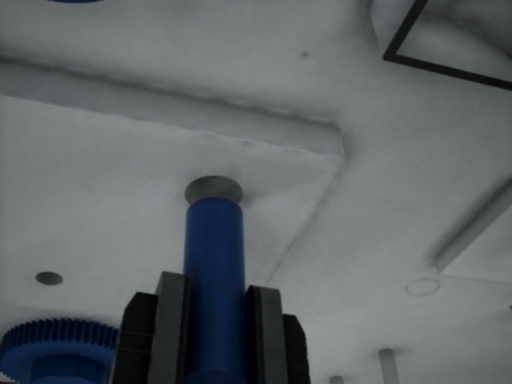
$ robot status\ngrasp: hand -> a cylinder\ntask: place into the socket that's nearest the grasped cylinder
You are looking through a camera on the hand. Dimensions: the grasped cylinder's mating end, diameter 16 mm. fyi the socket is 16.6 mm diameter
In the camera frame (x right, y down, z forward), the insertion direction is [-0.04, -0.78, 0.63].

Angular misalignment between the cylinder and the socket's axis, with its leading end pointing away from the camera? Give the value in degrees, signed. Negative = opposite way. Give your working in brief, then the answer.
Leading end at [214, 214]
30 mm back along its center line: [213, 307]
If it were straight, that would be at [214, 311]
The difference has a component of 4.1 px nearer to the camera
At about 1.92 px/mm, that's 4.1 / 1.92 = 2.1 mm
Its rear end leans asin(2.1 / 30) = 4° that way, so its leading end points further from the camera
So: 4
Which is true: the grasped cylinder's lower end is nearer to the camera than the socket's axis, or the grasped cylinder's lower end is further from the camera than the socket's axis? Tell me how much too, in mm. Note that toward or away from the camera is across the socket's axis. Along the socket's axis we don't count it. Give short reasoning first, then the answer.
Leading end at [214, 214], socket at [214, 194]
Gap along the axis ≈ 8.6 mm
Pushed straight in, it lands at [214, 191]
Its miss has a component of 3.8 px nearer to the camera
Scale that way ≈ 2.16 px/mm
Offset = 3.8 / 2.16 = 1.8 mm
So: nearer, 1.8 mm
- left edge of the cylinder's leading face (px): [185, 214]
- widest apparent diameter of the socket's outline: 58 px
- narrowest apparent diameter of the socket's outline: 36 px
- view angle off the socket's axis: 51 degrees
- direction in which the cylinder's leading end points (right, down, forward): [-0.04, -0.73, 0.68]
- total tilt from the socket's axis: 4 degrees
